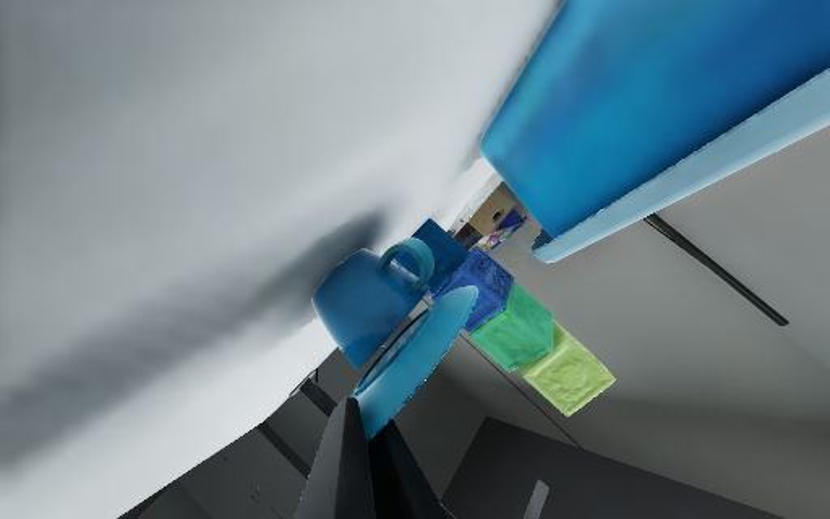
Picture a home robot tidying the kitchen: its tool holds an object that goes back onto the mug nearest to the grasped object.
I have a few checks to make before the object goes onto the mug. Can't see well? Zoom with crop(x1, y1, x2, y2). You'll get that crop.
crop(260, 240, 470, 450)
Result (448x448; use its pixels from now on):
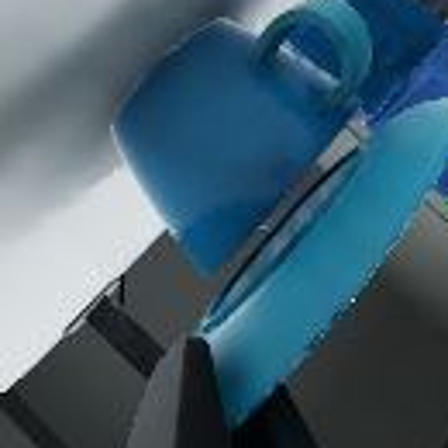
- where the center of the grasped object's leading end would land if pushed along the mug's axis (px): (267, 212)
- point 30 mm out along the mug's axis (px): (374, 266)
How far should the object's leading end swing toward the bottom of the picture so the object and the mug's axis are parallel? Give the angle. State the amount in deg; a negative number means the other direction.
+1
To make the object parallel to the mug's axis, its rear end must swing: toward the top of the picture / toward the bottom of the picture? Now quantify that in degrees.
up, 1°
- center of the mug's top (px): (288, 185)
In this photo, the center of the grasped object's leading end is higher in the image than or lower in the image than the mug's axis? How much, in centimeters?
lower, 0.8 cm
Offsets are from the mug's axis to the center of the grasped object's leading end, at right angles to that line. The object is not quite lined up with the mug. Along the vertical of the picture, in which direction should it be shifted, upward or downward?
Upward
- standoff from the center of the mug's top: 0.5 cm
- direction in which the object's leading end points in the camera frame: [-0.73, -0.68, 0.08]
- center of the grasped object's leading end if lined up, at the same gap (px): (303, 199)
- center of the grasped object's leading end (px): (284, 227)
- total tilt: 1°
